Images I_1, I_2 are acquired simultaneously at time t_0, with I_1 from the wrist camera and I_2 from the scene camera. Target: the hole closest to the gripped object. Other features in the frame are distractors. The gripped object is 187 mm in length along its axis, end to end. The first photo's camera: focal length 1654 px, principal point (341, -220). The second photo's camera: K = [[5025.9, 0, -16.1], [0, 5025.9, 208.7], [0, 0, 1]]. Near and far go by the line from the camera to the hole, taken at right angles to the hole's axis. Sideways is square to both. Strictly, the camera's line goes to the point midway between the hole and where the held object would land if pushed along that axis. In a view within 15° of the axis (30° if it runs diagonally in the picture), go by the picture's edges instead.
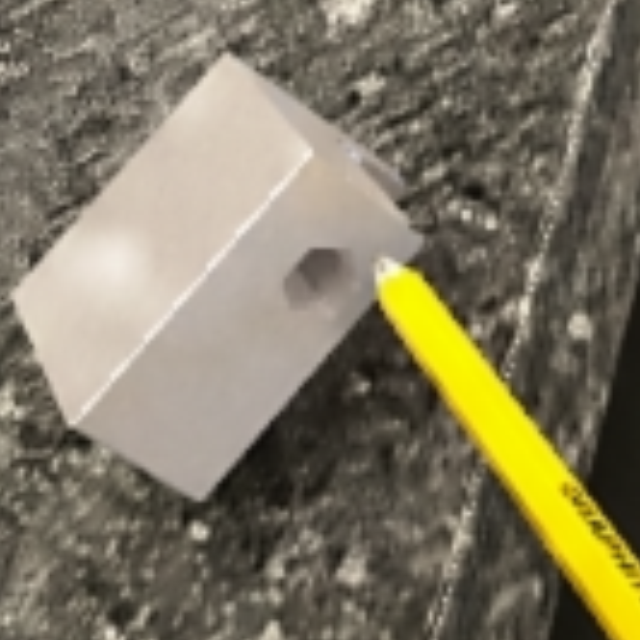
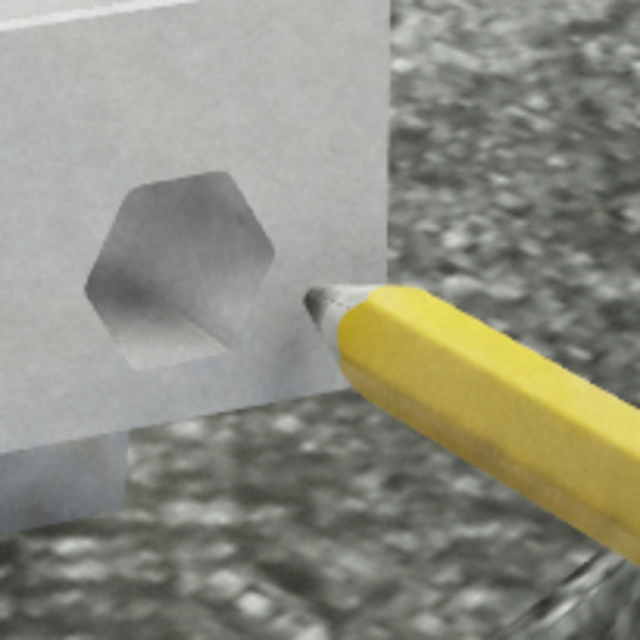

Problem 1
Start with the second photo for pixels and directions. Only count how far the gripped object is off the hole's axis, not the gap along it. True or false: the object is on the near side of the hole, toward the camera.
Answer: False

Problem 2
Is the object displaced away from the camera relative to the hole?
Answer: Yes

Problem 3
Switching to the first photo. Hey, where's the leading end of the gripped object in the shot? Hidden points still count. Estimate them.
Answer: (374, 256)

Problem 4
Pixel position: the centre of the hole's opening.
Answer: (322, 283)

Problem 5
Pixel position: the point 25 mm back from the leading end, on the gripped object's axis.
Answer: (439, 345)

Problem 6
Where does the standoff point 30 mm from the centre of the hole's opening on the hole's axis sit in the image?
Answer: (409, 398)

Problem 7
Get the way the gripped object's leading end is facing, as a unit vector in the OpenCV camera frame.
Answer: [-0.34, -0.24, 0.91]

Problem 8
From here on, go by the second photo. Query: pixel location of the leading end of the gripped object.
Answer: (314, 297)

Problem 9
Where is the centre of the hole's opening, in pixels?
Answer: (180, 270)

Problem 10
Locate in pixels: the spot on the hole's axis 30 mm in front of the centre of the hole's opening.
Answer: (406, 433)

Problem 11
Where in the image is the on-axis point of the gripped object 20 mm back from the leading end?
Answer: (458, 382)

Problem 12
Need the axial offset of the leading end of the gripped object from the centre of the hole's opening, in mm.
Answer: 2.1

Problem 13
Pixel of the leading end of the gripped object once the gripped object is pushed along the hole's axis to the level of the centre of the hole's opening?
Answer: (299, 287)

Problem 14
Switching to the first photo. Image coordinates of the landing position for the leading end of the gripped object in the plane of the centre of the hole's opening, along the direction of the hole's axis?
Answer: (368, 249)
